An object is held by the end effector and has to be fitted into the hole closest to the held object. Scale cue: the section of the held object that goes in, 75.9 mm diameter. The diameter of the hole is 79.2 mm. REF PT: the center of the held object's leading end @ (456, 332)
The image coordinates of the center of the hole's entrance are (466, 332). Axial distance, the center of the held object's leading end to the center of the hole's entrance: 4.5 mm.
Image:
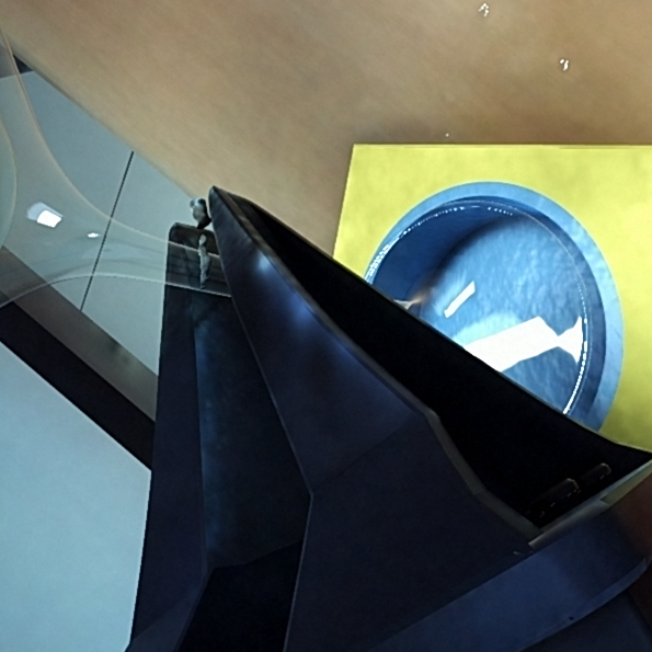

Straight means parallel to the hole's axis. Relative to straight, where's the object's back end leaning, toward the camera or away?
It's leaning toward the camera.
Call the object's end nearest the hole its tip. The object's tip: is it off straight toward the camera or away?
Away, by 3°.
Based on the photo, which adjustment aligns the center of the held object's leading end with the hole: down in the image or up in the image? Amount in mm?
up, 0.2 mm
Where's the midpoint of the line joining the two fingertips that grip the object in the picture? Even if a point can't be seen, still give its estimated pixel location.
(214, 220)
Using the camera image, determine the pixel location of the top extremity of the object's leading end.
(466, 203)
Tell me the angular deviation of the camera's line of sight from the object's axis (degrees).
30°
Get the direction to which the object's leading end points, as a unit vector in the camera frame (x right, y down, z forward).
[0.54, 0.21, 0.81]
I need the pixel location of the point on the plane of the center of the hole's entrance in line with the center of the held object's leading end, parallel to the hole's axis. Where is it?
(465, 333)
